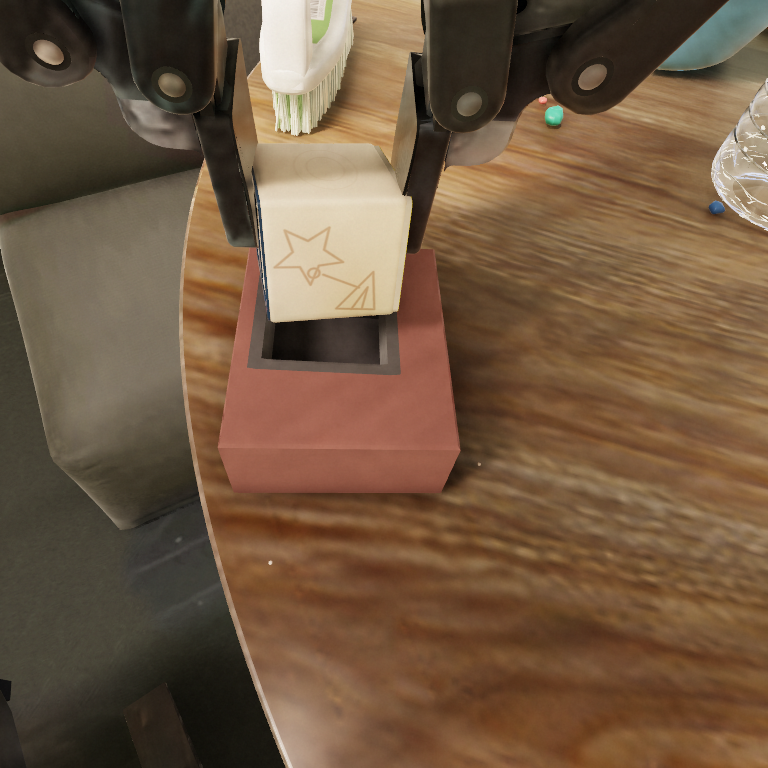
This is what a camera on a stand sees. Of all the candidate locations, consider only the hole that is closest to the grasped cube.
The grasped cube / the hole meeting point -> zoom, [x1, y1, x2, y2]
[200, 130, 500, 430]
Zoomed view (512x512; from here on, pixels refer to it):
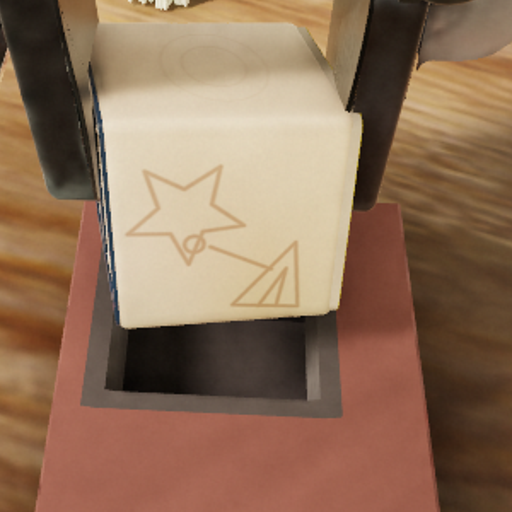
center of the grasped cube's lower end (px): [211, 263]
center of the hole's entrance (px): [216, 316]
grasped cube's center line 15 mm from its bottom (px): [212, 171]
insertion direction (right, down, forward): [-0.09, 0.56, 0.82]
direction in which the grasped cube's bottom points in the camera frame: [-0.09, 0.71, 0.70]
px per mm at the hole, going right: 6.4
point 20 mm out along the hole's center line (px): [216, 219]
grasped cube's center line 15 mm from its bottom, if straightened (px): [211, 184]
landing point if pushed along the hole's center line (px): [211, 308]

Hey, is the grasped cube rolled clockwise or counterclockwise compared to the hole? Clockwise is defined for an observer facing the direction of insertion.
counterclockwise

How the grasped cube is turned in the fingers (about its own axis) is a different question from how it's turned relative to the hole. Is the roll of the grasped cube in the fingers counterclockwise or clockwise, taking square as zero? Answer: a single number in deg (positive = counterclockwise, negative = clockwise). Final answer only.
11

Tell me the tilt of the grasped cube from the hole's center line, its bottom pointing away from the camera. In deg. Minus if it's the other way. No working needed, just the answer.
-11

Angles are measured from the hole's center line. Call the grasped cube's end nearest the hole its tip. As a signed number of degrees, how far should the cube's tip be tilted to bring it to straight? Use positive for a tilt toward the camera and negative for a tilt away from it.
-11°

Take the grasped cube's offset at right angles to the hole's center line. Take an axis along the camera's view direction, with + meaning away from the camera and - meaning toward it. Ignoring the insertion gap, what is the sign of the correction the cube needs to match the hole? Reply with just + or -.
-

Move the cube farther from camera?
No

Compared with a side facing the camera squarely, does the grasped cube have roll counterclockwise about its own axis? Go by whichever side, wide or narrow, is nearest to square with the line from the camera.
yes
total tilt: 11 degrees
